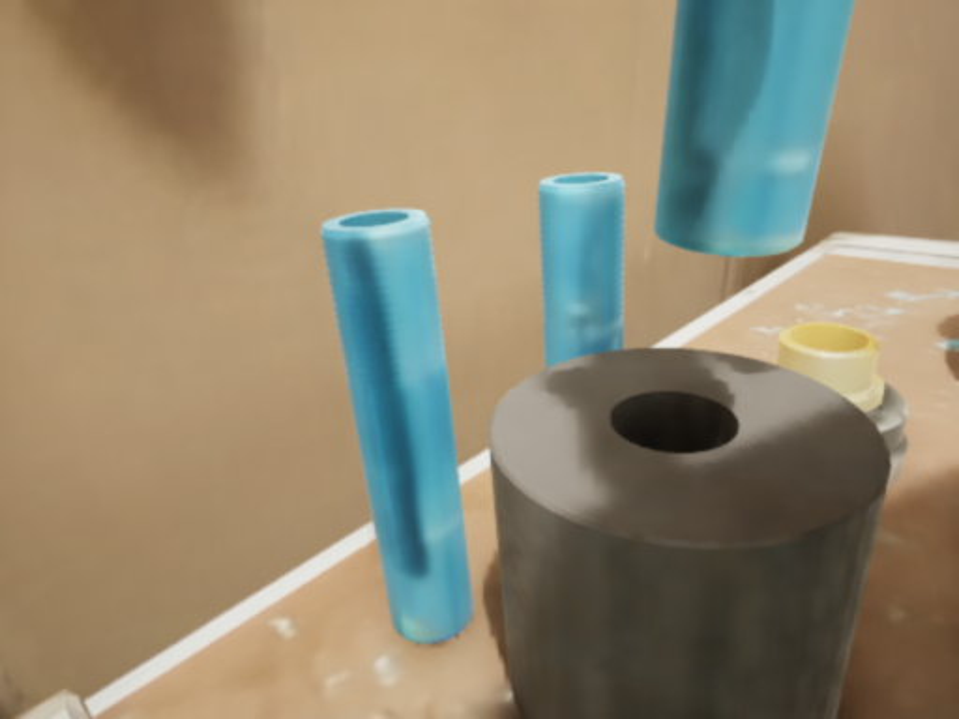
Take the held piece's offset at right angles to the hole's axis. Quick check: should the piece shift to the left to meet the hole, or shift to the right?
It should shift to the left.
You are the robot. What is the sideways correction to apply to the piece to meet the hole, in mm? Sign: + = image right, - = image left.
-6.4 mm
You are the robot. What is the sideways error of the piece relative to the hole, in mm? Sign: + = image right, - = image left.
+6.4 mm
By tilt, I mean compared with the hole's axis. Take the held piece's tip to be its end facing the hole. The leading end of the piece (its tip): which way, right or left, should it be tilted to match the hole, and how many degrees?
Right, 4°
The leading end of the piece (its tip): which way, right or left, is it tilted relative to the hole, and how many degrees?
Left, 4°
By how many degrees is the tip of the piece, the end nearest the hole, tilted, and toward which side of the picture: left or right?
4° to the left
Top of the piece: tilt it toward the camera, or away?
Away
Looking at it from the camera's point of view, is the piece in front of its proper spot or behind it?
front
